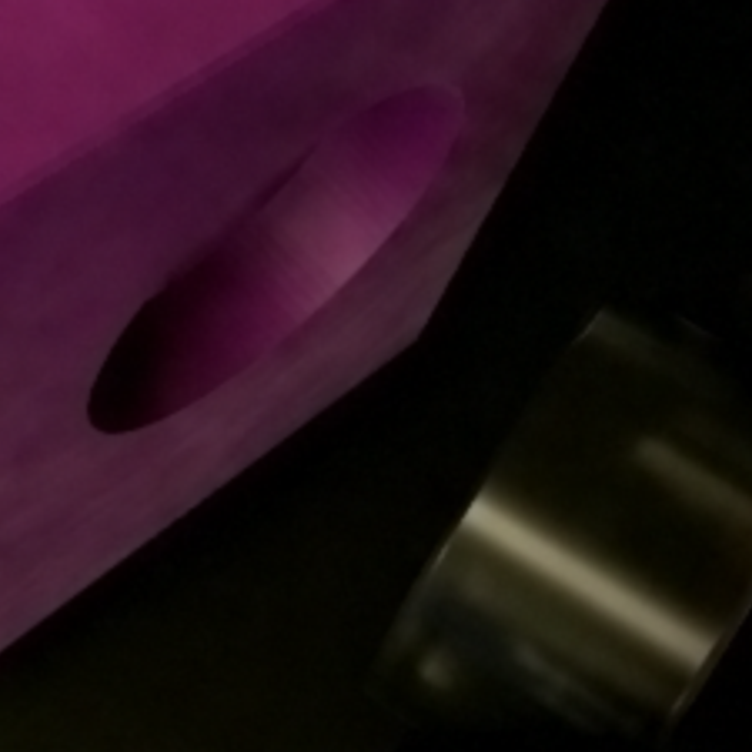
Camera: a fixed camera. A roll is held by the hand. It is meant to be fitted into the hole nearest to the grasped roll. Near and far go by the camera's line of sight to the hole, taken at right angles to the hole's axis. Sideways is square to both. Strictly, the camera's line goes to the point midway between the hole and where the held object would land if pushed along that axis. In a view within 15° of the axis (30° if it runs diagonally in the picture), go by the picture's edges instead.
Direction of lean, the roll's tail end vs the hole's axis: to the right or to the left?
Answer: right
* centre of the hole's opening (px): (281, 264)
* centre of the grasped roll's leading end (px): (490, 483)
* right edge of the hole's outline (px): (463, 96)
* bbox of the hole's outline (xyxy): [88, 83, 463, 432]
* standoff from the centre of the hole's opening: 29.9 mm
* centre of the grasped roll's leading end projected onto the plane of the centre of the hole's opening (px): (283, 264)
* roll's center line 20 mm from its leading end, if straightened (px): (648, 652)
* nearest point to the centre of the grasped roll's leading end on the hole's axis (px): (488, 485)
